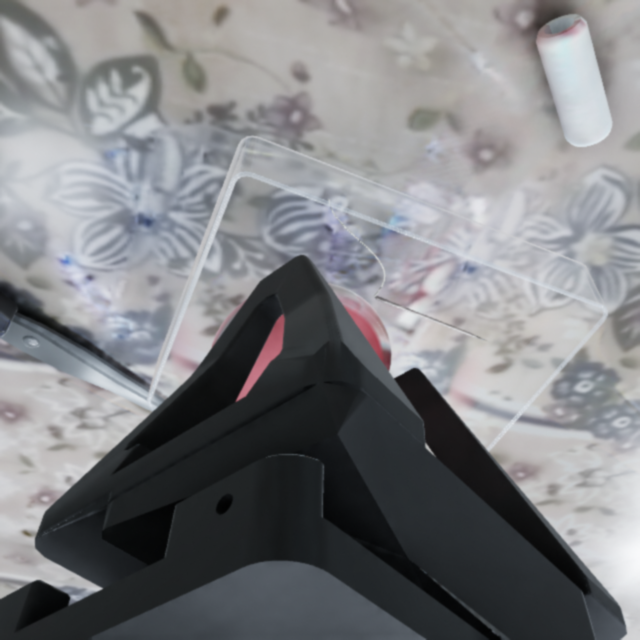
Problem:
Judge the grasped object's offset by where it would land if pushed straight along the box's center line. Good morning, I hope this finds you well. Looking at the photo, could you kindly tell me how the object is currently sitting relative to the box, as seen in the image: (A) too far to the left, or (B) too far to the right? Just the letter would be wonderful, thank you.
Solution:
A

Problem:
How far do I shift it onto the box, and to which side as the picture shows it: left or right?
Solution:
17 mm to the right

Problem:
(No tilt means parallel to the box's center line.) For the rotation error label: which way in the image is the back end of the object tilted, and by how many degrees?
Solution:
Right, 10°

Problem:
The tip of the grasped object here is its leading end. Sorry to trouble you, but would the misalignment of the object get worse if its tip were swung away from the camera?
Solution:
Yes

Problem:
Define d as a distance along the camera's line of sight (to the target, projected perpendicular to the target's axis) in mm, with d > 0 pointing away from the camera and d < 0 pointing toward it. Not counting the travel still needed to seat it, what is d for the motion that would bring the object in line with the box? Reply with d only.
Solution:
7

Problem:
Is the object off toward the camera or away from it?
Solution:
toward

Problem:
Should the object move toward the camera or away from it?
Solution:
away
